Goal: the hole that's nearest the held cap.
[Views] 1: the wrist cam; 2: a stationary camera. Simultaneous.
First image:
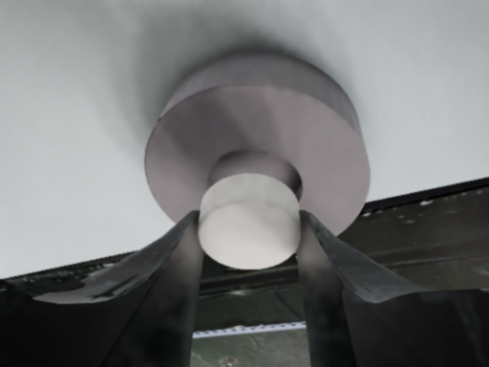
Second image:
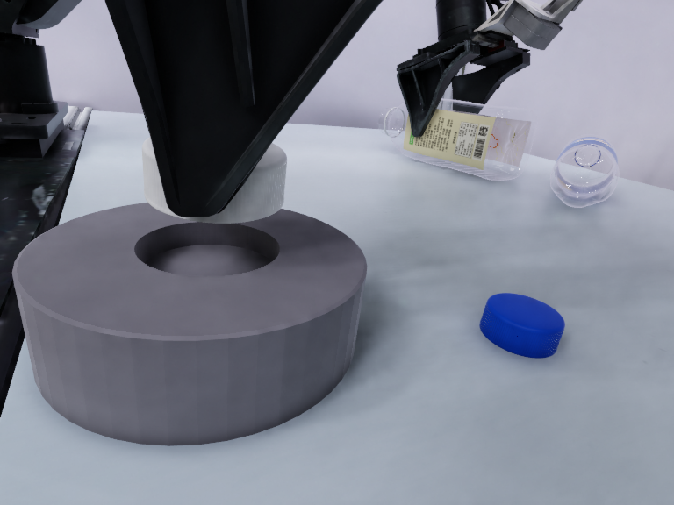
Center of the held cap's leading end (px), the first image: (249, 211)
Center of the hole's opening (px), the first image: (253, 188)
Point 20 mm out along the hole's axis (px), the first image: (248, 218)
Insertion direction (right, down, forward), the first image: [0.12, -0.66, 0.74]
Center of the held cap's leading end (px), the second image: (217, 194)
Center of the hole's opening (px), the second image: (210, 245)
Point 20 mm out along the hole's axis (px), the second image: (210, 187)
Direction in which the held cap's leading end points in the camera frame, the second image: [-0.15, 0.87, 0.47]
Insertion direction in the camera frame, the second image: [-0.11, 0.91, 0.39]
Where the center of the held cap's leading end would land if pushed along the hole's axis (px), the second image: (217, 245)
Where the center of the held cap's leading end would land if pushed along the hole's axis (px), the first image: (253, 184)

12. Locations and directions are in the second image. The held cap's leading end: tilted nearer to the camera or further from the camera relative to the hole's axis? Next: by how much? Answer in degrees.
Further, 6 degrees

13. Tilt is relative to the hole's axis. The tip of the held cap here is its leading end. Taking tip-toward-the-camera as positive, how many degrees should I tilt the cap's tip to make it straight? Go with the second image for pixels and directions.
6 degrees

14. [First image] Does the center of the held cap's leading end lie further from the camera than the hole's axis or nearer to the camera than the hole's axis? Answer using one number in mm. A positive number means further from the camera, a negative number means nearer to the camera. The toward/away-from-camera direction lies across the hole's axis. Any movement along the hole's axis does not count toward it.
-2

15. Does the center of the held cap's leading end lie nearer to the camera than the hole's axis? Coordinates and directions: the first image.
Yes
